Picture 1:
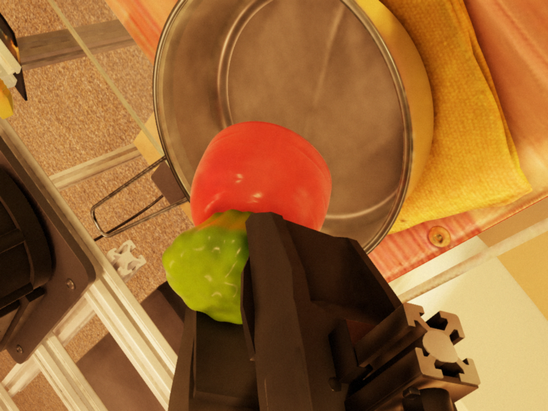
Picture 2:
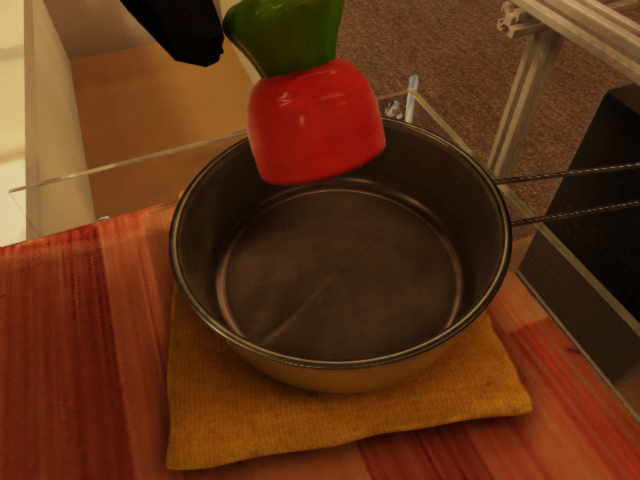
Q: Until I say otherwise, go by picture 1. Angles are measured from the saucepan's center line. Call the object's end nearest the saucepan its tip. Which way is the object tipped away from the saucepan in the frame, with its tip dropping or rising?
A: rising
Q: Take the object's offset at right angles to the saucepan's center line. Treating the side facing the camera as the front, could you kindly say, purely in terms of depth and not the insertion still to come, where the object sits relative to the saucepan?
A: In front of it
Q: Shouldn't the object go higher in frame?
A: Yes
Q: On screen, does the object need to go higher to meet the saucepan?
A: Yes
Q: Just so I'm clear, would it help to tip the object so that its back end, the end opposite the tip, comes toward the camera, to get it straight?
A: No
